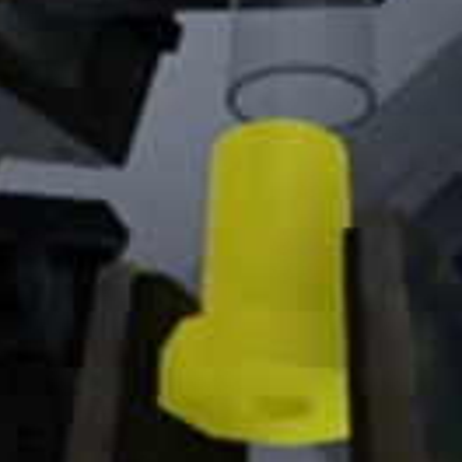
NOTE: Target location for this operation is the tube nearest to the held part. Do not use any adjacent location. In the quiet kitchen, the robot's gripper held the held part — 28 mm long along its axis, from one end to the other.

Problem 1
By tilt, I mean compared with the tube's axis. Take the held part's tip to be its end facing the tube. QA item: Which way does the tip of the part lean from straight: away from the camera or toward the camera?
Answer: The tip leans 5.9° away from the camera.

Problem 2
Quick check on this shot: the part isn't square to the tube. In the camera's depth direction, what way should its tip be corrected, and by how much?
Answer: Toward the camera, 5.9°

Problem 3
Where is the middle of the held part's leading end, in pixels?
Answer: (279, 154)

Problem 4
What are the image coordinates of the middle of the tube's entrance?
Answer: (301, 105)

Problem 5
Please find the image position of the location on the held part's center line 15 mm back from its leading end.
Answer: (278, 276)

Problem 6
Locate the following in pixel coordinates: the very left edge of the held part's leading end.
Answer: (212, 153)

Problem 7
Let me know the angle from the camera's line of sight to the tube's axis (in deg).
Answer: 63.7

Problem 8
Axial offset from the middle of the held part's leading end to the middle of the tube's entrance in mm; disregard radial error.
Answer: 7.6 mm

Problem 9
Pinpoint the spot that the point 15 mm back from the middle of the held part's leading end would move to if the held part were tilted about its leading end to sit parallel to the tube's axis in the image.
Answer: (277, 281)

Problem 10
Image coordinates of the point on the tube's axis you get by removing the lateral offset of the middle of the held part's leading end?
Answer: (300, 163)

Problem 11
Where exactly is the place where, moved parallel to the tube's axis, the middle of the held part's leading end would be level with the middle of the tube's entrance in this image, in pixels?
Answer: (280, 95)
